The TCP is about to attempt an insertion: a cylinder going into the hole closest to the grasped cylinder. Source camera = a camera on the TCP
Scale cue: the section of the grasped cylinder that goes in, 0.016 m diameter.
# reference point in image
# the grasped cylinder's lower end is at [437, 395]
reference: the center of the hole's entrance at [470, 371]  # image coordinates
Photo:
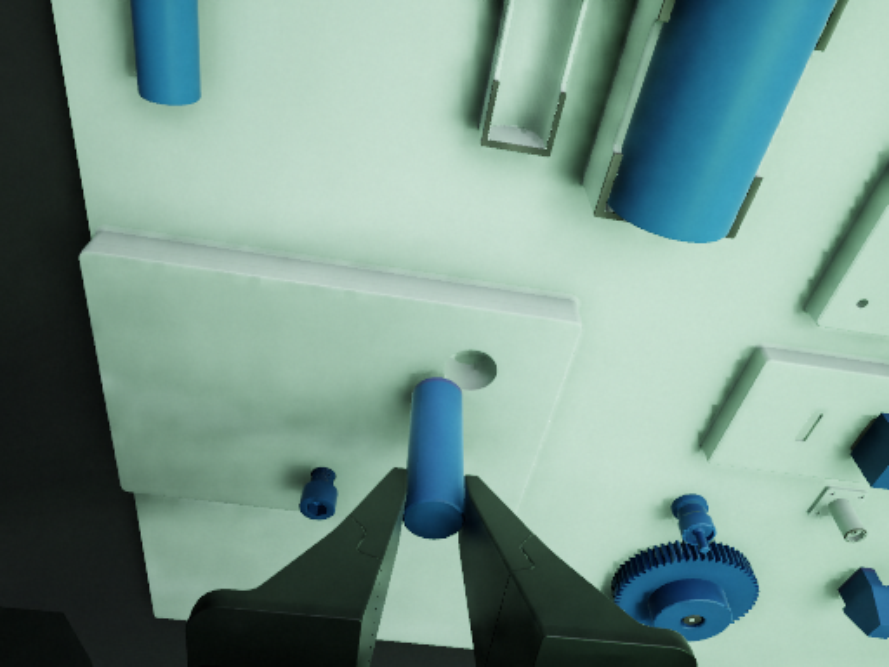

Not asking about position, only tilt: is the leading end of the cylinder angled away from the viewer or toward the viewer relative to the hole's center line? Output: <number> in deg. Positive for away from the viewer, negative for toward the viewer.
1

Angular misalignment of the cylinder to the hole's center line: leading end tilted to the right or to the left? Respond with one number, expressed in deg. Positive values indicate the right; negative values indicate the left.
0

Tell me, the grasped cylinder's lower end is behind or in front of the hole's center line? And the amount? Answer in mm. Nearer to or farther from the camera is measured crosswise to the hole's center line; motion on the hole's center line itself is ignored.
behind, 4 mm

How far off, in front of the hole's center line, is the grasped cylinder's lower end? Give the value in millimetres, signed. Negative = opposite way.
-4
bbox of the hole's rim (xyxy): [444, 350, 496, 390]
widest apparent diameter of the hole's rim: 52 px
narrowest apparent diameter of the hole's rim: 40 px
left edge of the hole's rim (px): [444, 370]
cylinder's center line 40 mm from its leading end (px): [434, 493]
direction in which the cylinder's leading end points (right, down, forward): [0.01, -0.58, 0.82]

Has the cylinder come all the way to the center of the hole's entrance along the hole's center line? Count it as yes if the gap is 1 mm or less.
no
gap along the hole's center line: 7 mm
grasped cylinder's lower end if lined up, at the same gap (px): [470, 386]
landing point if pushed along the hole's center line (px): [437, 380]
